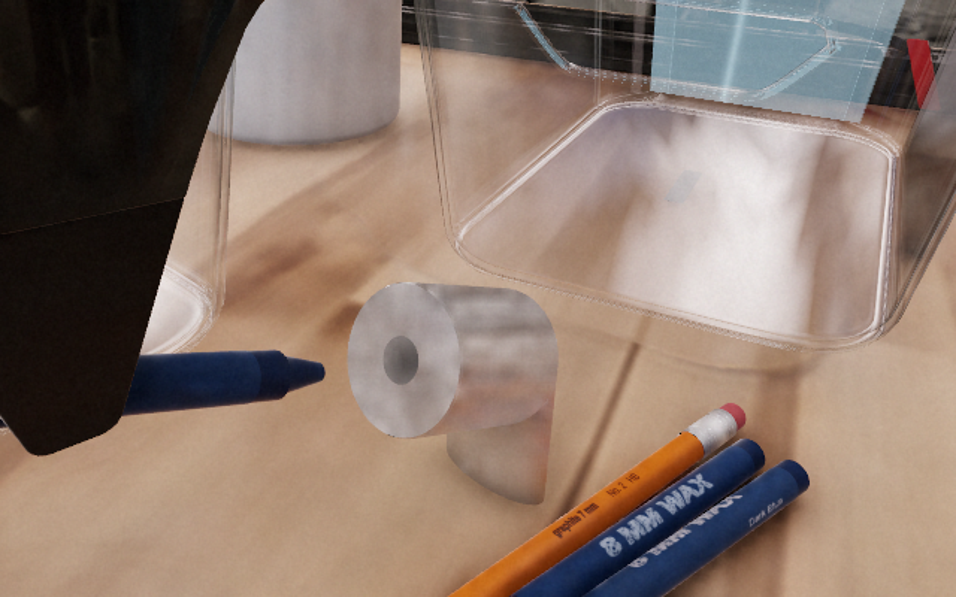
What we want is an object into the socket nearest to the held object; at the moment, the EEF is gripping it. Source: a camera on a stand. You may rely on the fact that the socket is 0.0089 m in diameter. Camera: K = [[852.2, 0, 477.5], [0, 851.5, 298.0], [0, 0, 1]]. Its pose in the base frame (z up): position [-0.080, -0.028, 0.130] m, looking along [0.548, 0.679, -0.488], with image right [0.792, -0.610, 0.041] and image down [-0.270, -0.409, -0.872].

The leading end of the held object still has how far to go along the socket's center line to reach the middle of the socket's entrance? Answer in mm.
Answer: 18.4 mm
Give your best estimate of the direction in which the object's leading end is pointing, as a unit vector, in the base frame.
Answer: [0.92, 0.14, -0.36]
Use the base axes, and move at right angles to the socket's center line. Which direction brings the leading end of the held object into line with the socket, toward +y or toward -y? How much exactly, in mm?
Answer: -y, 0.1 mm
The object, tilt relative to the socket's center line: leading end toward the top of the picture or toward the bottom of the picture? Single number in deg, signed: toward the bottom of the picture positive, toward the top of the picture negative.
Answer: -0.8
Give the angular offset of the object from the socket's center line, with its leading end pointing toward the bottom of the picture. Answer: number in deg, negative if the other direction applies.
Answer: -0.8
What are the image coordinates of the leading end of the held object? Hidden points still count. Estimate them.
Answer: (320,371)
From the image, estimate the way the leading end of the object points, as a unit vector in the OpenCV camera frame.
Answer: [0.63, 0.01, 0.78]
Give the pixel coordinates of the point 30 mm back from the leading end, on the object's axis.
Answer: (153,383)
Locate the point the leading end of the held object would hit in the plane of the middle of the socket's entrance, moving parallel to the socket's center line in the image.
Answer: (397,367)
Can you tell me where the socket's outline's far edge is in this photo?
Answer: (383,361)
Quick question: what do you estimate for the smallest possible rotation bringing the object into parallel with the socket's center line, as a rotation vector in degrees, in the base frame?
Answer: [0, 1, 0]
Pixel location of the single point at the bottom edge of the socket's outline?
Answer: (401,384)
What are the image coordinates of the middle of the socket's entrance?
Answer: (400,360)
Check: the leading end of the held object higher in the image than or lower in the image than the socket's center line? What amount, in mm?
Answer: lower, 1.4 mm
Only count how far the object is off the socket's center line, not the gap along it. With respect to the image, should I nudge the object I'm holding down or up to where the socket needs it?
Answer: up
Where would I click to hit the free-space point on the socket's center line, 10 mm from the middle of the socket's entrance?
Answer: (360,361)
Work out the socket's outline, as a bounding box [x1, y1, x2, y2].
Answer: [383, 336, 418, 384]
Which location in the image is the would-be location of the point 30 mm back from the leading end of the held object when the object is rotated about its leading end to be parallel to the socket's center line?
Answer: (155,380)
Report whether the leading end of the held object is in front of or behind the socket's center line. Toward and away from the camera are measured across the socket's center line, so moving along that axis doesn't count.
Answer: behind
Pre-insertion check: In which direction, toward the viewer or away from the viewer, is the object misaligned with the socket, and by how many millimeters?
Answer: Away from the viewer, 0.9 mm
